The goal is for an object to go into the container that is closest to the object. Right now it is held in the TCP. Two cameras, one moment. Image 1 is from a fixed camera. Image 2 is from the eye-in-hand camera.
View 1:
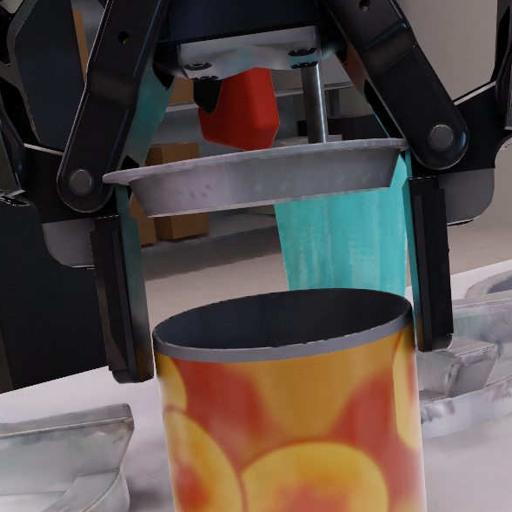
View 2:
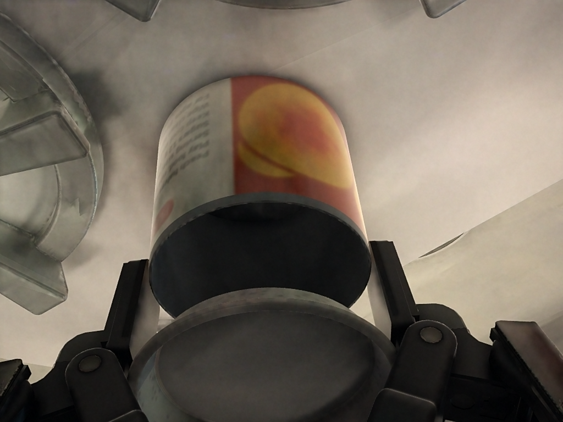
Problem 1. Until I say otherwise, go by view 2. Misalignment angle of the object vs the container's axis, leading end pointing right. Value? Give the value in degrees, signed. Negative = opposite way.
1

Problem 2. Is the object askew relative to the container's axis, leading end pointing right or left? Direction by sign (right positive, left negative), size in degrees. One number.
1

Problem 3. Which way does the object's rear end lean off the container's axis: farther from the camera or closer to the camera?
closer

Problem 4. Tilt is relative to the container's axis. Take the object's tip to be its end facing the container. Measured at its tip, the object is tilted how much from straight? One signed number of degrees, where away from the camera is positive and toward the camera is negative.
+7°

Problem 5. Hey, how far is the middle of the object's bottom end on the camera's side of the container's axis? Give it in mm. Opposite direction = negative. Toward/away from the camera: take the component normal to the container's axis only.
-1.2

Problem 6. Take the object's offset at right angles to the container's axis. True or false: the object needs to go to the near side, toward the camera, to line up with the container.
True
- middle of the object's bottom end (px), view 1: [267, 202]
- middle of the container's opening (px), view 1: [280, 316]
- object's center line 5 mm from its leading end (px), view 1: [265, 179]
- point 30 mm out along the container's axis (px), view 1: [267, 185]
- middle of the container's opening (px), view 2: [261, 279]
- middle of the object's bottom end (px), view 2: [265, 365]
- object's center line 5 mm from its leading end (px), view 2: [266, 382]
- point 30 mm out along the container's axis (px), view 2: [267, 376]
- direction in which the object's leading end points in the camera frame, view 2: [-0.05, -0.62, 0.78]
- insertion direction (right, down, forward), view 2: [-0.07, -0.71, 0.70]
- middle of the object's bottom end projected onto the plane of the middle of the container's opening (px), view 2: [260, 282]
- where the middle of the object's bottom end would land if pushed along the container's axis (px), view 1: [279, 317]

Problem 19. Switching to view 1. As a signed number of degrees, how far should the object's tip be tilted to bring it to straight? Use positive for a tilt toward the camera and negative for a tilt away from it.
-7°

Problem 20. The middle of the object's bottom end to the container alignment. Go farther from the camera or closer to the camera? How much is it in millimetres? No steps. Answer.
1.2 mm farther

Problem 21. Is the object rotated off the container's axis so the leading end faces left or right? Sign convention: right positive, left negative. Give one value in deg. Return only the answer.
0
